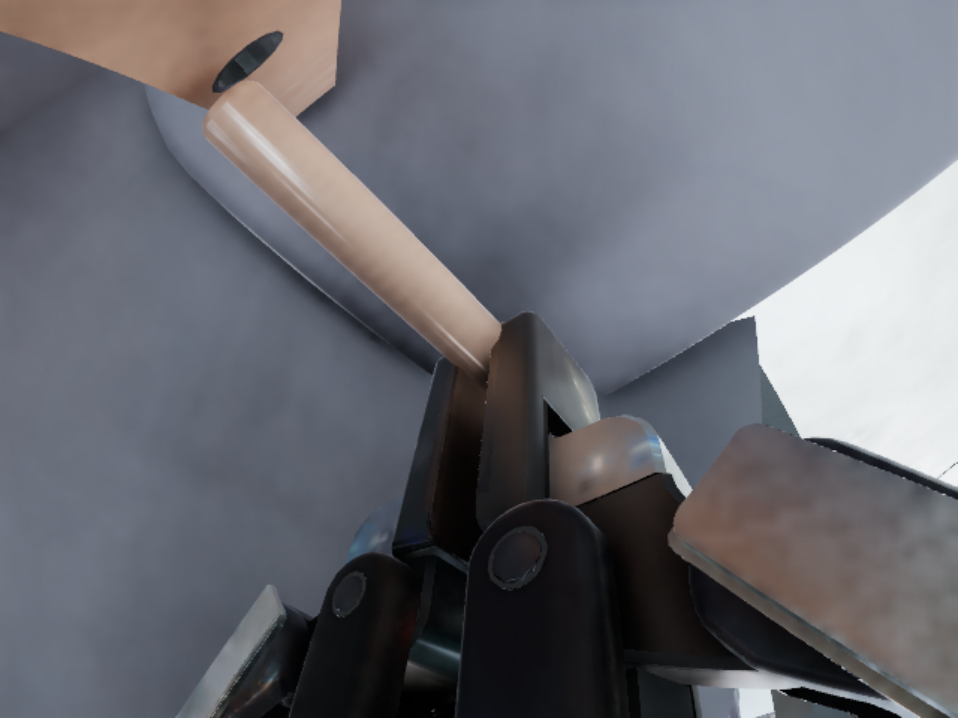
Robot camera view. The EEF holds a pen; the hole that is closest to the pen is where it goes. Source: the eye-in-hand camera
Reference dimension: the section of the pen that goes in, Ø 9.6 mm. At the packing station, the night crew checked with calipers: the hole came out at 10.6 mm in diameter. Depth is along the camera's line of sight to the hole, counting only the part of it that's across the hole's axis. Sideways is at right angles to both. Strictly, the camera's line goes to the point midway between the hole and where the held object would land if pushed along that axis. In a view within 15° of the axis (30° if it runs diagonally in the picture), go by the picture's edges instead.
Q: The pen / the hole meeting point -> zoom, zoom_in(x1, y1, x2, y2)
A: zoom_in(100, 0, 460, 360)
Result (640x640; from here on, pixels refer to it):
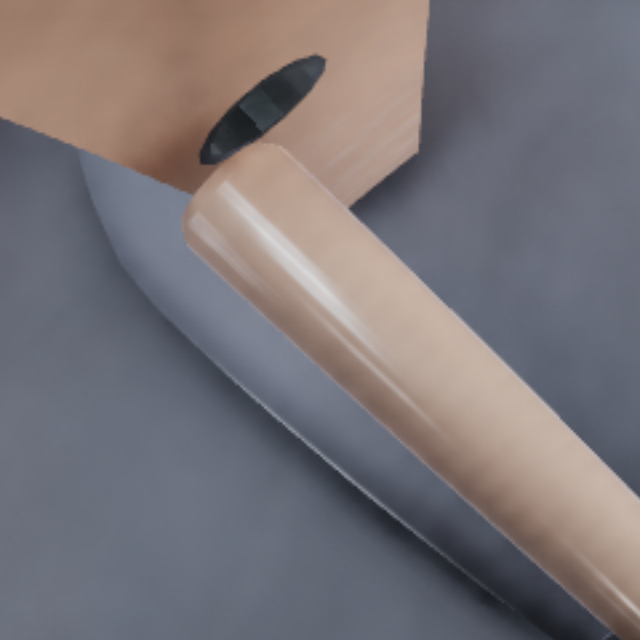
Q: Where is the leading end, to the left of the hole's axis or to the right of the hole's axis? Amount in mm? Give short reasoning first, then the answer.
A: Leading end at x=221, y=184, hole at x=262, y=110
Gap along the axis ≈ 4.8 mm
Pushed straight in, it lands at x=182, y=140
Its miss has a component of 79.6 px left
Scale that way ≈ 13.47 px/mm
Offset = 79.6 / 13.47 = 5.9 mm
=> left, 5.9 mm
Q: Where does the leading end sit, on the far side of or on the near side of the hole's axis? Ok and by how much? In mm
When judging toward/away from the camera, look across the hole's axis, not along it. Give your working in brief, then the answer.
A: Leading end at x=221, y=184, hole at x=262, y=110
Gap along the axis ≈ 4.8 mm
Pushed straight in, it lands at x=182, y=140
Its miss has a component of 30.0 px to the near side
Scale that way ≈ 3.78 px/mm
Offset = 30.0 / 3.78 = 7.9 mm
=> near side, 7.9 mm
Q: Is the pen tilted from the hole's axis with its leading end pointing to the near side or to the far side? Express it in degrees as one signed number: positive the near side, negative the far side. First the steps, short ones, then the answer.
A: If it were straight, the pen would be seen about 75° from end-on
It's seen about 75° from end-on
Its rear end leans 75 - 75 = 0°
=> 0
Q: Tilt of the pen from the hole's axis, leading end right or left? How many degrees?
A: left, 5°
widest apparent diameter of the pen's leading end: 136 px
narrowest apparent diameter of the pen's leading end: 31 px
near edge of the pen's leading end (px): x=207, y=174
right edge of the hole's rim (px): x=314, y=68
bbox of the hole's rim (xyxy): [211, 65, 314, 154]
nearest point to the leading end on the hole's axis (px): x=297, y=150
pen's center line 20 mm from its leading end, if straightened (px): x=394, y=379
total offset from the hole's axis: 9.9 mm
